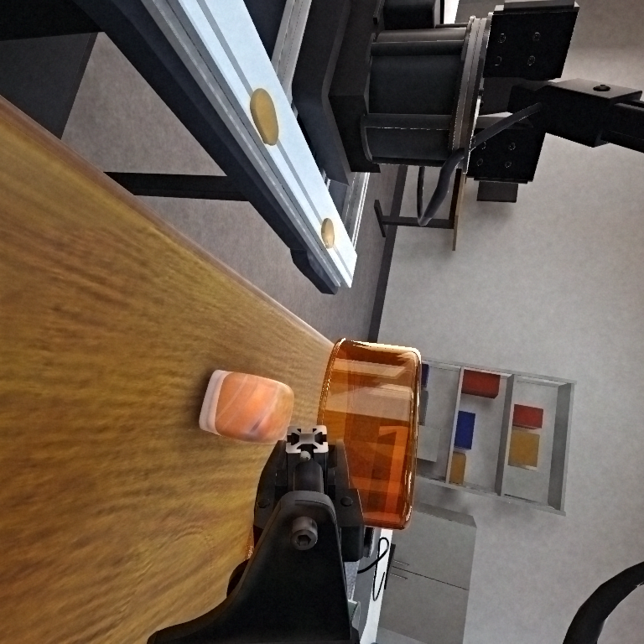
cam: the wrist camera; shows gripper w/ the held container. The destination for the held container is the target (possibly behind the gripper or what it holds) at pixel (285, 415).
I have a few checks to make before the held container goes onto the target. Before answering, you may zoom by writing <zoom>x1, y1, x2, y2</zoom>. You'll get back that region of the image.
<zoom>190, 280, 490, 580</zoom>
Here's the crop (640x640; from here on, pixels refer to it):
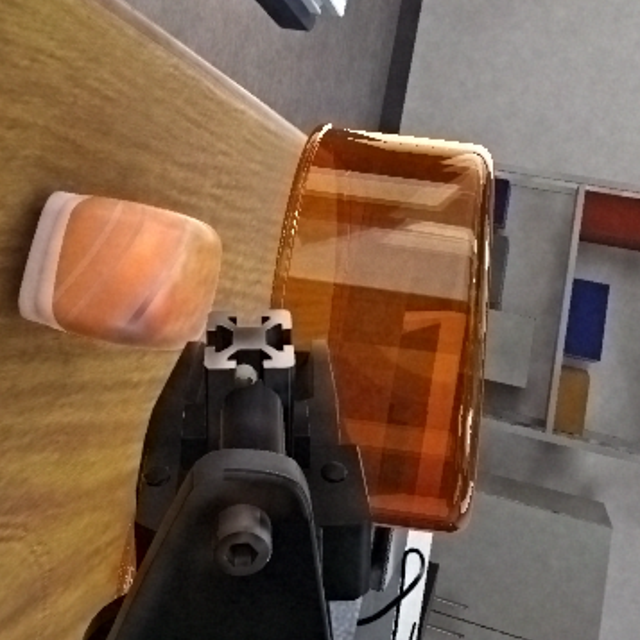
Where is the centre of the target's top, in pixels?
(202, 288)
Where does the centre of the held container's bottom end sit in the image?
(306, 310)
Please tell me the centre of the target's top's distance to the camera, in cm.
20.5 cm
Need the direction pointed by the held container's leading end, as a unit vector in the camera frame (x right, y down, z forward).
[-0.98, -0.07, 0.21]
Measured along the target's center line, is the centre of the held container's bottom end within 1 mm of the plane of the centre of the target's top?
no
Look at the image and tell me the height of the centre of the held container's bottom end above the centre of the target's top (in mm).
22.3 mm
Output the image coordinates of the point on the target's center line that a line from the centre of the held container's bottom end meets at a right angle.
(297, 308)
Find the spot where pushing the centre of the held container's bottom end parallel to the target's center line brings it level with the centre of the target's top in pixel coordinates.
(215, 290)
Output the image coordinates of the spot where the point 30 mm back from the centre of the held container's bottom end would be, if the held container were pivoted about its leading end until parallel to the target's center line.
(439, 339)
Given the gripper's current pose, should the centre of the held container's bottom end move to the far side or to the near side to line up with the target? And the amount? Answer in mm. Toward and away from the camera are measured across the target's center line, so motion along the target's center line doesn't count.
near side, 8.8 mm
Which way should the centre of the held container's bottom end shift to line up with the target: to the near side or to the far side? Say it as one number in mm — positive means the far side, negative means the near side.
-8.8
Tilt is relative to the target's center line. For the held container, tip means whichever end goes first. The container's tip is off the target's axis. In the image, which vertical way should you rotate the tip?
Up
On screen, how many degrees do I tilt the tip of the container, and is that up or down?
5°, up
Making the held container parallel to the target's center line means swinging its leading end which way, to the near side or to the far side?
far side
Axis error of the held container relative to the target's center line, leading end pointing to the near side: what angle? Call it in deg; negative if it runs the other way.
4
